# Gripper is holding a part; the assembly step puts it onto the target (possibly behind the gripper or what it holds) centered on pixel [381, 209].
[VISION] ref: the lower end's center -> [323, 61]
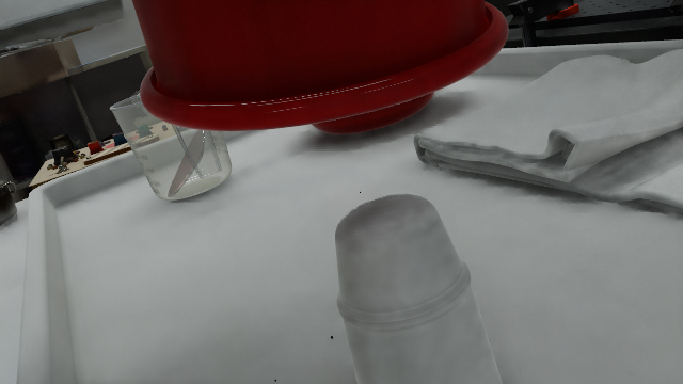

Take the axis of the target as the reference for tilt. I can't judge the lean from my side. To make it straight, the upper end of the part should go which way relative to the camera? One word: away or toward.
away
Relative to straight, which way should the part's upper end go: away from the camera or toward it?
Its upper end should go away from the camera.
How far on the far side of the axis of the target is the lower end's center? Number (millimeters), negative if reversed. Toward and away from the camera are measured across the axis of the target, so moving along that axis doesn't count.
7
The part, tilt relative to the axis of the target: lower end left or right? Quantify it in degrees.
Left, 5°
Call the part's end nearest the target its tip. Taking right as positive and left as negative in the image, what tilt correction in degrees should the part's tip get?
5°
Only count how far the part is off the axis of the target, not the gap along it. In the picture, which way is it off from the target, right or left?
left
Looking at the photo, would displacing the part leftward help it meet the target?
No
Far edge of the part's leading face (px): [316, 23]
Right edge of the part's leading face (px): [498, 27]
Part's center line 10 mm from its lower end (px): [316, 22]
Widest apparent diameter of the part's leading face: 366 px
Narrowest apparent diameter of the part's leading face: 103 px
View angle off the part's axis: 75°
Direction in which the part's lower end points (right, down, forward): [0.17, 0.87, 0.46]
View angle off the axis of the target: 69°
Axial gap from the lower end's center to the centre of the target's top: 40 mm
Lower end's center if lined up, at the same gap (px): [339, 60]
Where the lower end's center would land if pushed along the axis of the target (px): [365, 204]
